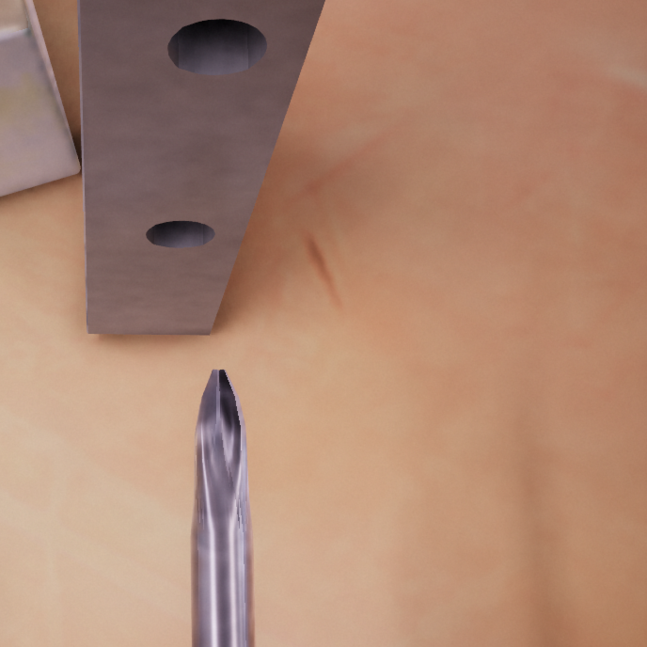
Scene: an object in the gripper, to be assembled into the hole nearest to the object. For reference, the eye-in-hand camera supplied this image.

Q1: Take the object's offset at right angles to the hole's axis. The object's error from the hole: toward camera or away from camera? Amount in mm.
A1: Away from camera, 2.7 mm.
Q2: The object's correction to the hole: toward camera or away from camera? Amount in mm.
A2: Toward camera, 2.7 mm.
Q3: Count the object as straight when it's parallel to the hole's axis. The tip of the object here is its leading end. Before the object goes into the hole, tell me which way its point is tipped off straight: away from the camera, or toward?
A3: Away
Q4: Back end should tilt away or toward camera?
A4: away
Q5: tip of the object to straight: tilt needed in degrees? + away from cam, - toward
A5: -2°
